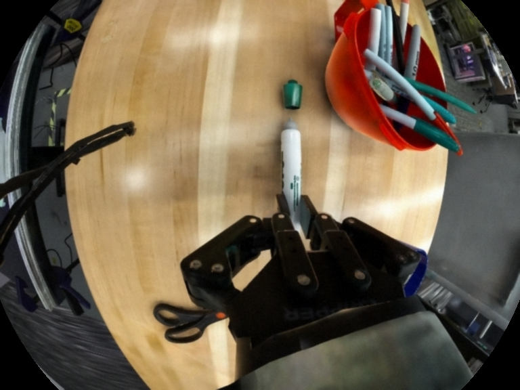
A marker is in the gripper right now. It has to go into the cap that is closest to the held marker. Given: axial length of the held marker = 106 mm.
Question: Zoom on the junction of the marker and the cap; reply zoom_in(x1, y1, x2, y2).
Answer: zoom_in(240, 90, 340, 190)
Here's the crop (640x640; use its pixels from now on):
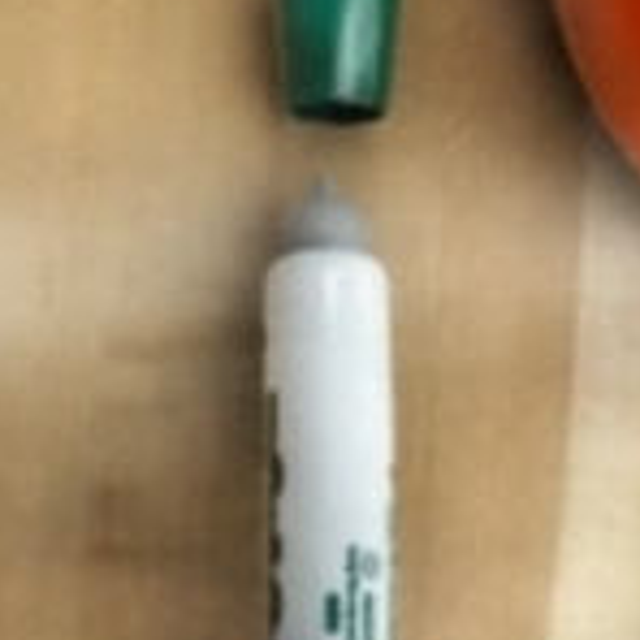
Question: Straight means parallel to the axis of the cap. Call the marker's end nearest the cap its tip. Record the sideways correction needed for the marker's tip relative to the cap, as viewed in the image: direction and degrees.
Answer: Right, 2.8°
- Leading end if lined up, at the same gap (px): [335, 175]
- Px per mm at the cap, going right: 6.8
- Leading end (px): [324, 174]
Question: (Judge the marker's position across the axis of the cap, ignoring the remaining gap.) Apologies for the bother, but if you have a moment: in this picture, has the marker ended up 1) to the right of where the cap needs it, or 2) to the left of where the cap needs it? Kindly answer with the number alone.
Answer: 2
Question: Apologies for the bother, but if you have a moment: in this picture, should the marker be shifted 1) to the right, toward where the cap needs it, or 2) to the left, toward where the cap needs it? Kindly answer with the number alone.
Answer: 1
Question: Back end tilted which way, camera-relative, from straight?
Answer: Toward the camera.
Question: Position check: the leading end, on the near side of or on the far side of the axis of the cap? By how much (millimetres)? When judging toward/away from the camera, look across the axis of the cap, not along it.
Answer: Unclear from this view: probably between 9 mm to the near side and 3 mm to the far side. A closer look or another angle would help.
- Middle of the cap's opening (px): [336, 113]
